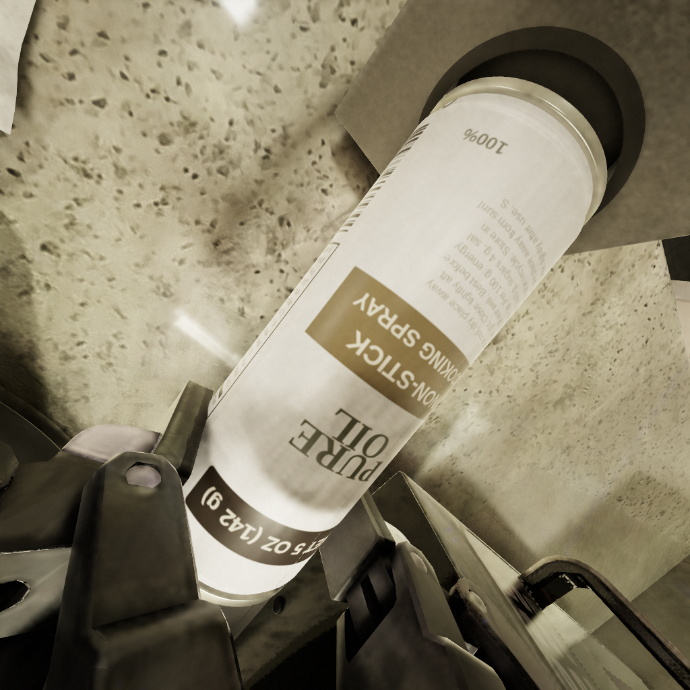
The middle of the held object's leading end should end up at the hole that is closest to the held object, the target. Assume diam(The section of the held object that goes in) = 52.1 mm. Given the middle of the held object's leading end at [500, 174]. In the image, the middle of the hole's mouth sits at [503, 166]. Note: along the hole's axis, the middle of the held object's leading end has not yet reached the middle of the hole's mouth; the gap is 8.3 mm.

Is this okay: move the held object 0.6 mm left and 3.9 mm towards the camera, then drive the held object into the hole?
Not yet. That move goes the wrong way. Swing the held object's back end 5° right and 15° towards the camera, pivoting on its leading end. Shift the held object 0.6 mm left and 3.9 mm away from the camera. Then push it straight in.
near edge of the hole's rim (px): [575, 57]
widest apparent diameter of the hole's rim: 206 px
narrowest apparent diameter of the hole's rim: 179 px
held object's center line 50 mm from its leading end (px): [389, 314]
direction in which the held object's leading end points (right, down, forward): [0.62, -0.78, -0.07]
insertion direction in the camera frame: [0.56, -0.80, 0.21]
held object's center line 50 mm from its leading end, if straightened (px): [409, 312]
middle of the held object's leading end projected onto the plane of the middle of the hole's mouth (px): [513, 155]
